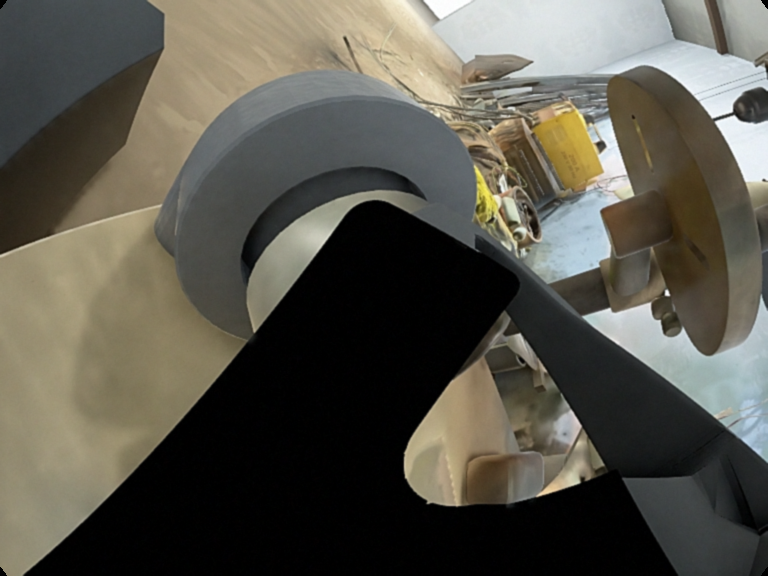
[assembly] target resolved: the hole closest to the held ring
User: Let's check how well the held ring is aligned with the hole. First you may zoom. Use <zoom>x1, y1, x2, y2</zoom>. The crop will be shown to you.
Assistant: <zoom>180, 130, 500, 450</zoom>
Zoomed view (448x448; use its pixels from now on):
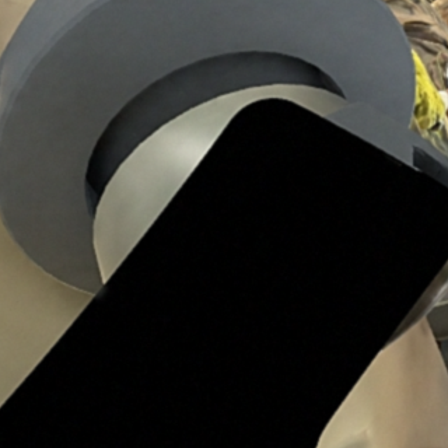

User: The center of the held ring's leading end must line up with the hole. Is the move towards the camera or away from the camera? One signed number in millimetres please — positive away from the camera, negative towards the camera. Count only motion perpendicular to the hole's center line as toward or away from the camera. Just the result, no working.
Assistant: 3

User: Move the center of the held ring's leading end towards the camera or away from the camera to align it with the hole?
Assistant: away

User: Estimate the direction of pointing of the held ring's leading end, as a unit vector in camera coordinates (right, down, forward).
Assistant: [-0.43, -0.73, 0.53]

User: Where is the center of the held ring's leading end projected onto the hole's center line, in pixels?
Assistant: (246, 218)

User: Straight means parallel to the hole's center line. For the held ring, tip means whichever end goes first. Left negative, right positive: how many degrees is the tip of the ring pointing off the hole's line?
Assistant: -2°

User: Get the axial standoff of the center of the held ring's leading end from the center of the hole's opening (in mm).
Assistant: 12

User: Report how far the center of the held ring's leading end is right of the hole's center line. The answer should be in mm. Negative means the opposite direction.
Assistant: 0

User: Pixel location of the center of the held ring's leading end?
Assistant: (243, 211)

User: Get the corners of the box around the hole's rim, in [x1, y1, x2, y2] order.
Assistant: [84, 51, 351, 263]

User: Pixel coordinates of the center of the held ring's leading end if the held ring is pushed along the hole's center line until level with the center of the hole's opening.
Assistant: (223, 169)

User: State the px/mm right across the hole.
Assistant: 4.9

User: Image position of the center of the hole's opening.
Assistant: (226, 176)
